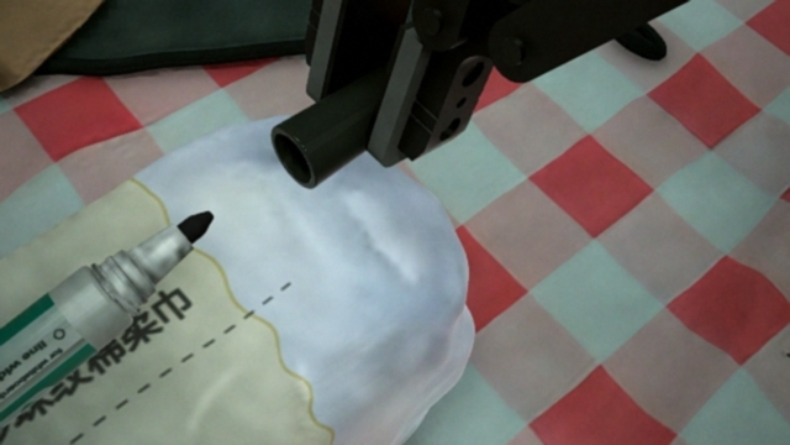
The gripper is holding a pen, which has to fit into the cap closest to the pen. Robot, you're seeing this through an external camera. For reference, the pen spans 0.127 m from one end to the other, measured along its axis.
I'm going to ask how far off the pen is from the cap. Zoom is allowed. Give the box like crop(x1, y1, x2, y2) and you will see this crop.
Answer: crop(50, 70, 310, 330)
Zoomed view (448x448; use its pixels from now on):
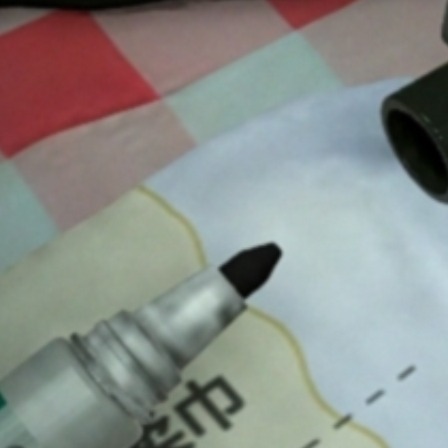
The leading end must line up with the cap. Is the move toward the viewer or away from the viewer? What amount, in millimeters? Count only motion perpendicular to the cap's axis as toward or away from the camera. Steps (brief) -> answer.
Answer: Leading end at (278, 247), cap at (418, 152)
Gap along the axis ≈ 21.9 mm
Pushed straight in, it lands at (416, 157)
Its miss has a component of 4.3 px away from the viewer
Scale that way ≈ 2.78 px/mm
Offset = 4.3 / 2.78 = 1.5 mm
Final answer: Toward, 1.5 mm
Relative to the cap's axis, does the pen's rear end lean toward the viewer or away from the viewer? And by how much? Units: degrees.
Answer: Away, 10 deg
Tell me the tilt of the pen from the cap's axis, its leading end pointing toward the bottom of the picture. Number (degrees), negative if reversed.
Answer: -5
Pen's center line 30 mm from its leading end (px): (79, 403)
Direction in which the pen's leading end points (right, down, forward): [0.74, -0.63, 0.24]
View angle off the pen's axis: 85 deg
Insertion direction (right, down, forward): [0.73, -0.54, 0.41]
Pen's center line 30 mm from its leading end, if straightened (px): (65, 385)
